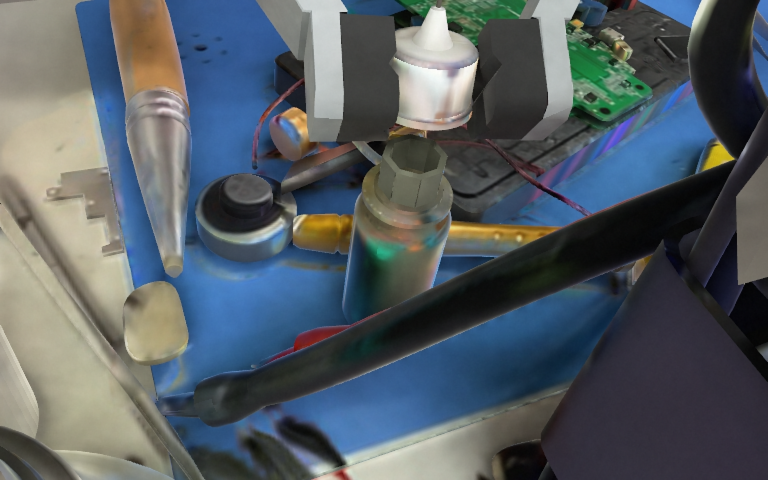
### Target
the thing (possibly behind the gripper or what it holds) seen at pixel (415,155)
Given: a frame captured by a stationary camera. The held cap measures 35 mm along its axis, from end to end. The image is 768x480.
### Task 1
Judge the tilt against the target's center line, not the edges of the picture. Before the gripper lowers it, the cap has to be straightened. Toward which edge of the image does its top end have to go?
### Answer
Right

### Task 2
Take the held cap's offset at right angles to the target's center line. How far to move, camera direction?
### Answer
2.6 mm toward the camera.

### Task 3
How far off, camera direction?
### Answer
2.6 mm too far from the camera.

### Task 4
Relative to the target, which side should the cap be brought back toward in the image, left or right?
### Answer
Right

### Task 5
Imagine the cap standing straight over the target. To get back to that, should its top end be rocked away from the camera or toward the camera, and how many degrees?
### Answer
Toward the camera, 9 degrees.

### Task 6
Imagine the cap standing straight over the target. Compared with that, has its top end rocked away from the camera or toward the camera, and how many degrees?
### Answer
Away from the camera, 9 degrees.

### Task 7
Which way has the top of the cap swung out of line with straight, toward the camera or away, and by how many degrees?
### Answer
Away from the camera, 9°
